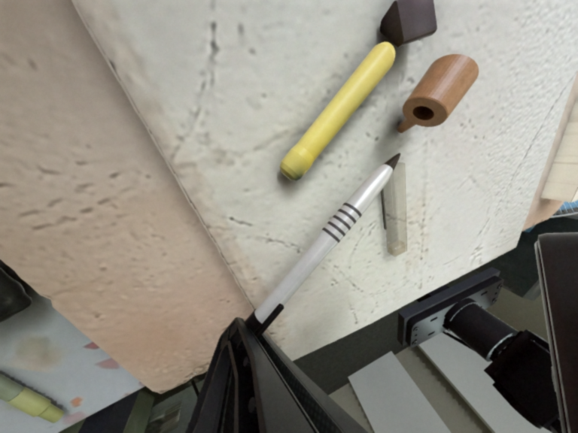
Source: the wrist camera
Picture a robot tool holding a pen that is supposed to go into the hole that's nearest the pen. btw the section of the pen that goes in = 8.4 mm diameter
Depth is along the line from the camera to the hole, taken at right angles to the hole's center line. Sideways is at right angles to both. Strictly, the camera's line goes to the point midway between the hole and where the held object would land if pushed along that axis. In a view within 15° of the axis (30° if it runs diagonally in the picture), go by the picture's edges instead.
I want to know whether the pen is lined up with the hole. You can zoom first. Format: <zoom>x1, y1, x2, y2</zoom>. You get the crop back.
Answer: <zoom>340, 90, 470, 220</zoom>
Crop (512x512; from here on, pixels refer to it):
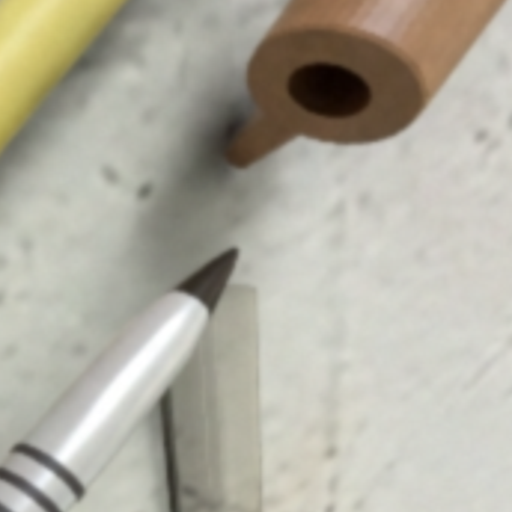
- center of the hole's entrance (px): [327, 91]
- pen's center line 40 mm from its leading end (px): [30, 491]

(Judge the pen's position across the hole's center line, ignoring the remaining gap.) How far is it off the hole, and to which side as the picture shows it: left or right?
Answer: 2.2 mm to the right

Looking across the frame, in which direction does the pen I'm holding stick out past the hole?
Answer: To the right.
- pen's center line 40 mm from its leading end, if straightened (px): [46, 510]
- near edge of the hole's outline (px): [344, 67]
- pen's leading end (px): [236, 248]

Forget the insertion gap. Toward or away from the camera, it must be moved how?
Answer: Away from the camera

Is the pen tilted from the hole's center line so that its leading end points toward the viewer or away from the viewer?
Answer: away

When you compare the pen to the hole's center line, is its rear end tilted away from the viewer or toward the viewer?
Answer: toward
